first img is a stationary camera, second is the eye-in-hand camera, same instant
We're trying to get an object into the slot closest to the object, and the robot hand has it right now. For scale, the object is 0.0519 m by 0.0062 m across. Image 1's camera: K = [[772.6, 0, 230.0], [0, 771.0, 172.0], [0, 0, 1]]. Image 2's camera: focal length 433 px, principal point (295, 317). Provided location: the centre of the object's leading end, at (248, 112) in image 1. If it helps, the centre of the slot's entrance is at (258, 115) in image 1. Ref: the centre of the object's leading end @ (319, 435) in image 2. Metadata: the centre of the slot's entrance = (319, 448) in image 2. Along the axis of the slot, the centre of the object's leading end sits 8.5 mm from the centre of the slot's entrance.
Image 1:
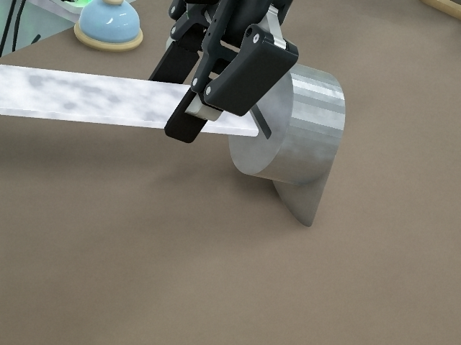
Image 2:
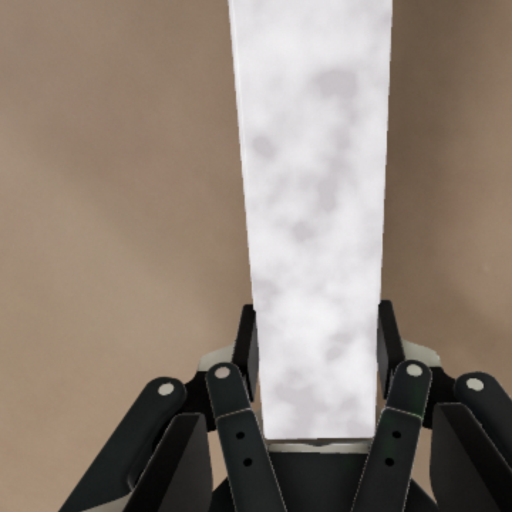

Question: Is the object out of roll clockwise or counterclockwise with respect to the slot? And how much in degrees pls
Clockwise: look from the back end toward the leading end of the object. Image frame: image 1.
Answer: 0°
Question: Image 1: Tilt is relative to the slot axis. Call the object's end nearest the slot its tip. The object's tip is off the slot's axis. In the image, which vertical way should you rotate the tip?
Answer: Down
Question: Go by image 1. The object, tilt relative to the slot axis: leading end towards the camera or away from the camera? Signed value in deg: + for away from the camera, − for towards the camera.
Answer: -5
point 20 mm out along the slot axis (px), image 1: (234, 109)
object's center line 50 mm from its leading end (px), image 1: (181, 106)
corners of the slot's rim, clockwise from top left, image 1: (249, 91), (272, 132), (267, 140), (245, 99)
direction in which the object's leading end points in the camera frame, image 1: [0.92, 0.06, 0.38]
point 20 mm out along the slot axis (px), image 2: (318, 418)
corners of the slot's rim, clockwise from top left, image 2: (266, 444), (373, 441), (375, 452), (265, 455)
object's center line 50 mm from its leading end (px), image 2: (317, 341)
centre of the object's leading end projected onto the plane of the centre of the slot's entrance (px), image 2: (319, 447)
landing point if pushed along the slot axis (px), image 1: (258, 115)
